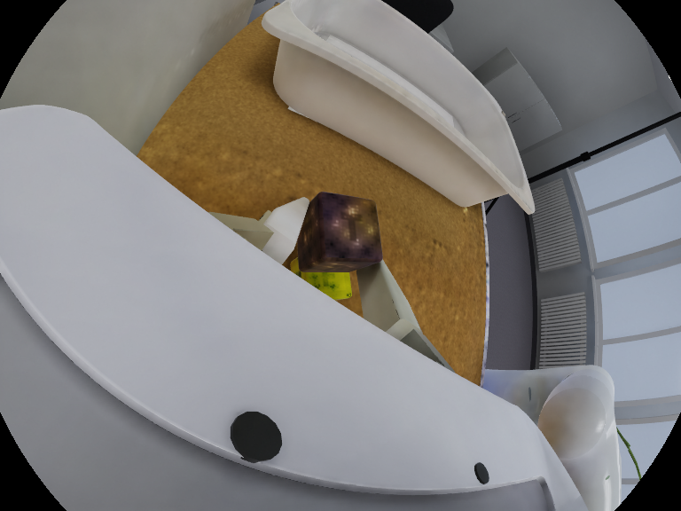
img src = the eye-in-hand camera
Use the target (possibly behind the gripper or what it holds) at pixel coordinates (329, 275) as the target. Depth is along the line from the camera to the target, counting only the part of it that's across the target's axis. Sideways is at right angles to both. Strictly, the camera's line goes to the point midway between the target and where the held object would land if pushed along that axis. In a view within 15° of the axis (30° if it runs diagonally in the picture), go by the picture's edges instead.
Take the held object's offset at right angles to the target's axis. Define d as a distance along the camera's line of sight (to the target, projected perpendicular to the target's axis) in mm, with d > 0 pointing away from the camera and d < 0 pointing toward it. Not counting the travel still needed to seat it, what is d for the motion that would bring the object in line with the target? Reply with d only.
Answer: 8.7

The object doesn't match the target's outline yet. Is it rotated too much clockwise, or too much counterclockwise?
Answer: It's rotated too much clockwise.

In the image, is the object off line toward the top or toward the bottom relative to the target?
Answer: Toward the top

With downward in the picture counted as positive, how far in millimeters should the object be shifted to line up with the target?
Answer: +20.7 mm

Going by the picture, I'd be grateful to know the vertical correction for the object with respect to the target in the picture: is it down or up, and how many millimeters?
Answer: Down, 20.7 mm
